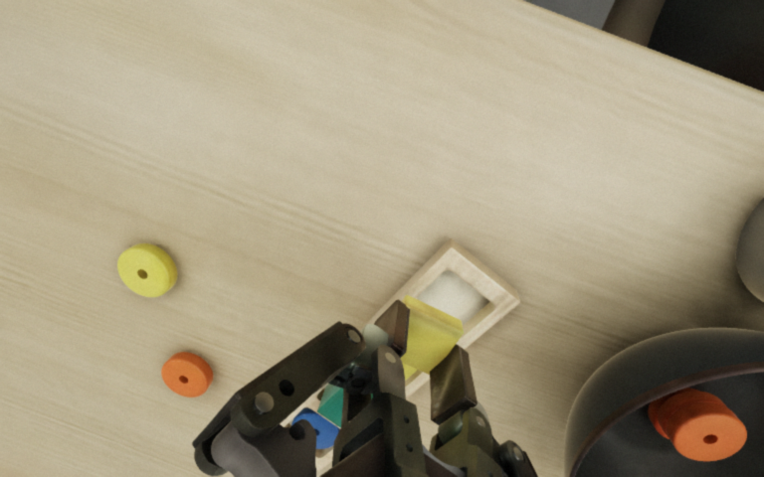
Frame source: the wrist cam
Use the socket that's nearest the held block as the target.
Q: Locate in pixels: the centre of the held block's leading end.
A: (419, 329)
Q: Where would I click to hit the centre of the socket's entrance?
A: (450, 308)
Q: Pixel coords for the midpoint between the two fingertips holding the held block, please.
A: (420, 334)
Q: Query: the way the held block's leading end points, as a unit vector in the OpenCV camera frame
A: [0.08, -0.38, 0.92]
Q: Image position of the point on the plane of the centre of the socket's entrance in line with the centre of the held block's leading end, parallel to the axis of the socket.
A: (422, 296)
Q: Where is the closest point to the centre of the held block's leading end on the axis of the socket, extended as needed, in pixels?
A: (451, 343)
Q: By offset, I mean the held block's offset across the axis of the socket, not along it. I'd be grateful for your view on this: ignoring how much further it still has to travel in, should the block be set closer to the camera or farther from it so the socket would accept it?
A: farther
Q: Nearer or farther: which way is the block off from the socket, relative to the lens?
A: Nearer
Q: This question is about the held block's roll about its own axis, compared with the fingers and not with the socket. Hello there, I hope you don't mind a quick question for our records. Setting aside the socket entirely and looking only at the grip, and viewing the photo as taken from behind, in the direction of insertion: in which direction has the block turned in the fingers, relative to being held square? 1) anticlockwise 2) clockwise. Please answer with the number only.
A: 1
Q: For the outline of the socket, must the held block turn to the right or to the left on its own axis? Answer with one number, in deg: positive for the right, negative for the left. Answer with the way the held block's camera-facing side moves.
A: 12
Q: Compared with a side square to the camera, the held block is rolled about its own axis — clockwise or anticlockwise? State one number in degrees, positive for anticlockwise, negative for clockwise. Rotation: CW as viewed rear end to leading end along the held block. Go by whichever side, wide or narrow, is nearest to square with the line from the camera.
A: -29
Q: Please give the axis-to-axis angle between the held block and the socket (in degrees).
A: 3°
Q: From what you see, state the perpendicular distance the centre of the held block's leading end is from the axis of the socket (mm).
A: 18.5 mm
